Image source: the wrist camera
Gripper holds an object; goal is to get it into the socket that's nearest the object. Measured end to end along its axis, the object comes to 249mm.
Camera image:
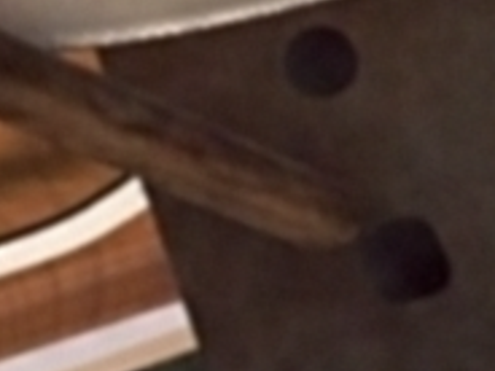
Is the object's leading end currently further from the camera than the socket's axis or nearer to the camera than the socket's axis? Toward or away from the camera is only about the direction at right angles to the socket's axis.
further
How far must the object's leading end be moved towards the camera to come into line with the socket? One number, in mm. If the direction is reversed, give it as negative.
+4.9
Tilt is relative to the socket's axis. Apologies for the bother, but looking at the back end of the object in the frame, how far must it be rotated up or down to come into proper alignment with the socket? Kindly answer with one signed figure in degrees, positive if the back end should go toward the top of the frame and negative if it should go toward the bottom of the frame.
+2.8°
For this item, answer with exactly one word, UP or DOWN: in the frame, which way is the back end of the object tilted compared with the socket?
DOWN
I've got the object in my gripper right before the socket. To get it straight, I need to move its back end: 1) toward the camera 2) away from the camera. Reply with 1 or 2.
1
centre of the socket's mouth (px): (404, 259)
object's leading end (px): (328, 217)
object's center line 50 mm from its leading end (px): (58, 100)
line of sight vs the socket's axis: 20.5 deg
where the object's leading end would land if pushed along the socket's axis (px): (358, 233)
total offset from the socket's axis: 4.9 mm
